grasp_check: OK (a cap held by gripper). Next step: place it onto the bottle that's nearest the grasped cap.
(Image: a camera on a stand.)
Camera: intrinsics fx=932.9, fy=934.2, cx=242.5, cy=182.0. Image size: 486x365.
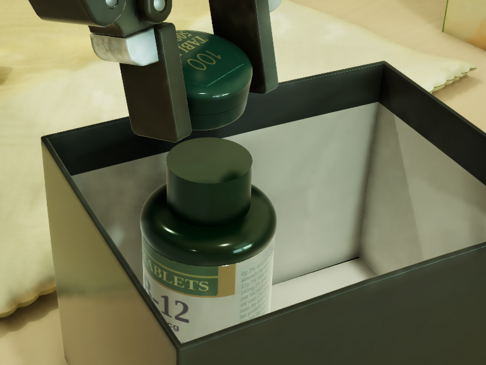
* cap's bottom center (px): (189, 96)
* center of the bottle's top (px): (209, 159)
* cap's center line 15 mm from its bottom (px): (194, 60)
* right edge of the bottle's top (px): (252, 159)
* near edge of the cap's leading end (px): (188, 131)
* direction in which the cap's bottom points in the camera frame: [-0.15, 0.75, 0.64]
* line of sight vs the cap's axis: 55 degrees
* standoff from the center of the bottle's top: 23.4 mm
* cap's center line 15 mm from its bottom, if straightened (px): (189, 57)
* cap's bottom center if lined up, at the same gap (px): (210, 101)
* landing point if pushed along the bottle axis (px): (189, 154)
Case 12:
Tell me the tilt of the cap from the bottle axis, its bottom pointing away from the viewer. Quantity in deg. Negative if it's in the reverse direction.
+7
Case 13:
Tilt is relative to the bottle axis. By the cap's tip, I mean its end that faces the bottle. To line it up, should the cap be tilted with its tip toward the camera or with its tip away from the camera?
Tilt it 7° with its tip toward the camera.
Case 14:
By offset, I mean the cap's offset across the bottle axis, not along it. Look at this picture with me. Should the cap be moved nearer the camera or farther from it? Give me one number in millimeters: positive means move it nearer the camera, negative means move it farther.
+3.5 mm
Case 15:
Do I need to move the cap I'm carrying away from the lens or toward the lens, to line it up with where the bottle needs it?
I need to move it toward the lens.
